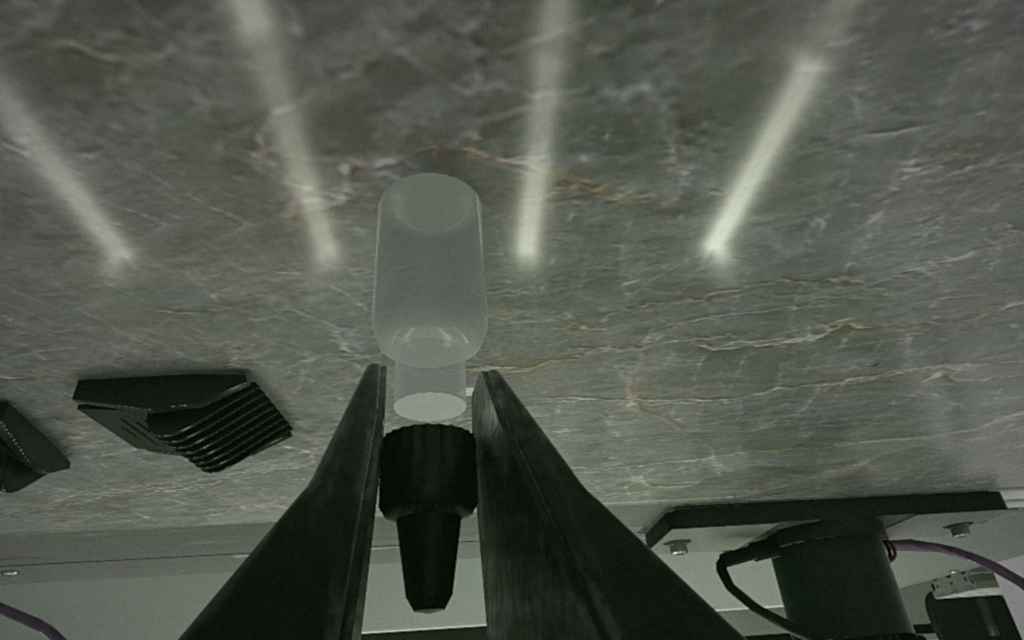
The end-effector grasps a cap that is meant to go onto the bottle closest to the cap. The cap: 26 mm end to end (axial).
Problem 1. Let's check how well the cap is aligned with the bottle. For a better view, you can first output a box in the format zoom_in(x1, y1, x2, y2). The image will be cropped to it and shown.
zoom_in(220, 320, 540, 640)
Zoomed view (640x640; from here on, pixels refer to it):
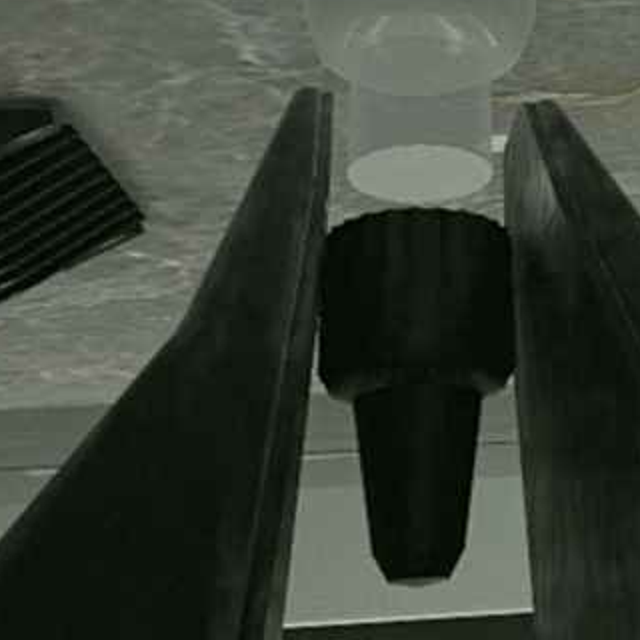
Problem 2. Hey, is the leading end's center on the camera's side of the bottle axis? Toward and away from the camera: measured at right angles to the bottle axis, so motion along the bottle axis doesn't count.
no
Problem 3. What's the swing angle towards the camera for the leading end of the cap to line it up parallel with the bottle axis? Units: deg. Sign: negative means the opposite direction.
-1.3
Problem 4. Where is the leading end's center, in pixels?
(417,239)
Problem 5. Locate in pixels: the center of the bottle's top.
(420,175)
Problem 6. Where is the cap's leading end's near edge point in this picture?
(417,205)
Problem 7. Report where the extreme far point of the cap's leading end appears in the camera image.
(417,269)
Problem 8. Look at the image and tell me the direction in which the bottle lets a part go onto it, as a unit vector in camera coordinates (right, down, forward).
[-0.06, -0.86, 0.51]
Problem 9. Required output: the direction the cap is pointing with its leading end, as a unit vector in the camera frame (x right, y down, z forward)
[-0.07, -0.87, 0.49]
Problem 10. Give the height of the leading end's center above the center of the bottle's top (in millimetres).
4 mm
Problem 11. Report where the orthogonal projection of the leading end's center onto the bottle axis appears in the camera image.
(420,224)
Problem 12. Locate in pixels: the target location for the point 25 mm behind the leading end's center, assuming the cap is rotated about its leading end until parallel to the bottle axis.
(415,573)
